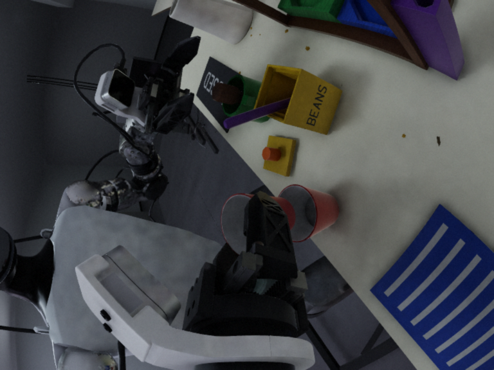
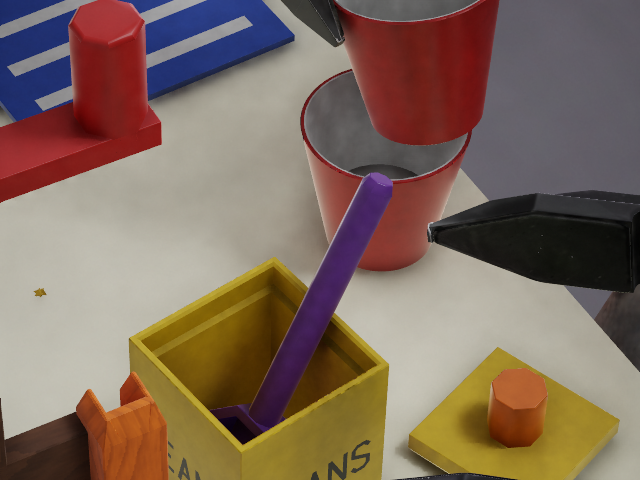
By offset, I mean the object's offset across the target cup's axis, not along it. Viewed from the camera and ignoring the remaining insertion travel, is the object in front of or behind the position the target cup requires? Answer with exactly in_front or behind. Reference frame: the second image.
in_front
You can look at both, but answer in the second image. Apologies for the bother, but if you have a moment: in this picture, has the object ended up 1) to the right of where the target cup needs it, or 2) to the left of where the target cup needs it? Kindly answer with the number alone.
1
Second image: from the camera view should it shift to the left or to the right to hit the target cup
to the left
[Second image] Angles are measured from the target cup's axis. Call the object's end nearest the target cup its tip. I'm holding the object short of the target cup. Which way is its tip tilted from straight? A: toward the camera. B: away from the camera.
A
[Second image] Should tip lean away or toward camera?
away
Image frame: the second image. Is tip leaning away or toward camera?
toward
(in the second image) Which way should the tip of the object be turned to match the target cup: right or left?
Left
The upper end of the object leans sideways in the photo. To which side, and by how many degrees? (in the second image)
Left, 8°
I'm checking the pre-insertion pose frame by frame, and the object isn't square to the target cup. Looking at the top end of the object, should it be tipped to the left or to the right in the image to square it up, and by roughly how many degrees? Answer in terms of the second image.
To the right, about 8°
